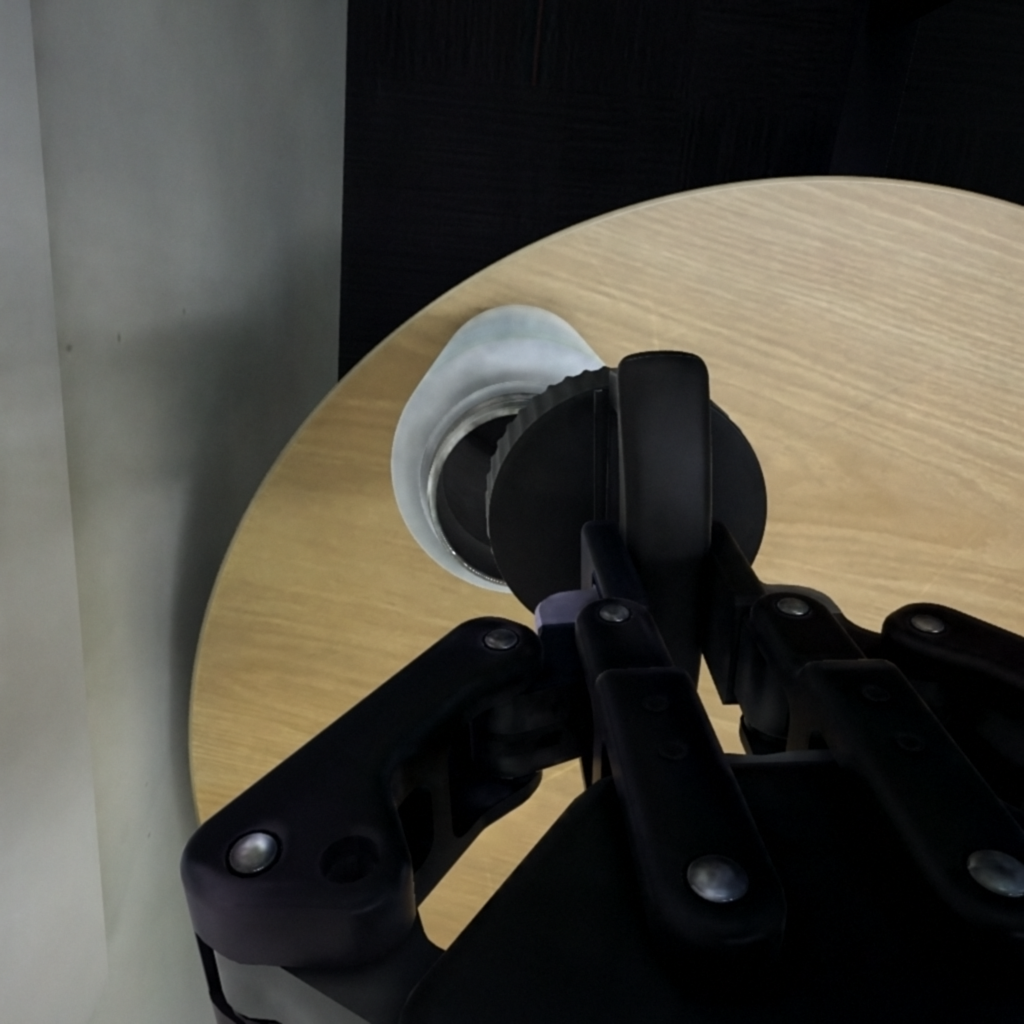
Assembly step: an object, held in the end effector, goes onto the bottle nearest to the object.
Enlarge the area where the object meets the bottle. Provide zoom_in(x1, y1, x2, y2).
zoom_in(360, 270, 880, 790)
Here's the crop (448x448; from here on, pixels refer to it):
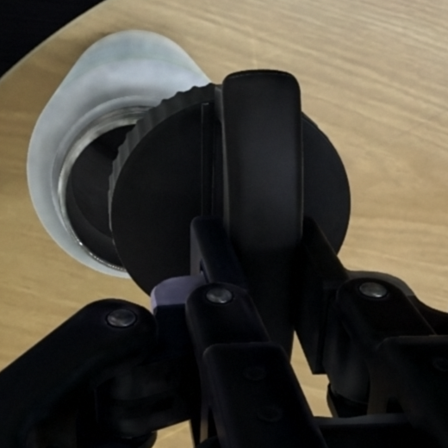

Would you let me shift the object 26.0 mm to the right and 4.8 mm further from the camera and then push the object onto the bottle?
No. That move goes the wrong way. Tilt the object's rear end 4 degrees nearer to the camera, pivoting on its leading end. Shift the object 26.0 mm to the left and 4.8 mm further from the camera. Then push it straight on.

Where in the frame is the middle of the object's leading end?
(220, 192)

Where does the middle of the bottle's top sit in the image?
(140, 199)

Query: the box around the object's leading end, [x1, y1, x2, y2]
[108, 81, 331, 291]

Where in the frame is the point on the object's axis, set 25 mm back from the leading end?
(233, 222)

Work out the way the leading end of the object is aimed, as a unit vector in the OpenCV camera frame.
[-0.03, -0.35, 0.94]

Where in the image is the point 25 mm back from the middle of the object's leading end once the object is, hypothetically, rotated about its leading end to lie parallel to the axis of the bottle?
(231, 217)

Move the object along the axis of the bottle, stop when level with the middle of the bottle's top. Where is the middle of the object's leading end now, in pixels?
(209, 169)

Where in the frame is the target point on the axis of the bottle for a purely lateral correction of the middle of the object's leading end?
(141, 225)
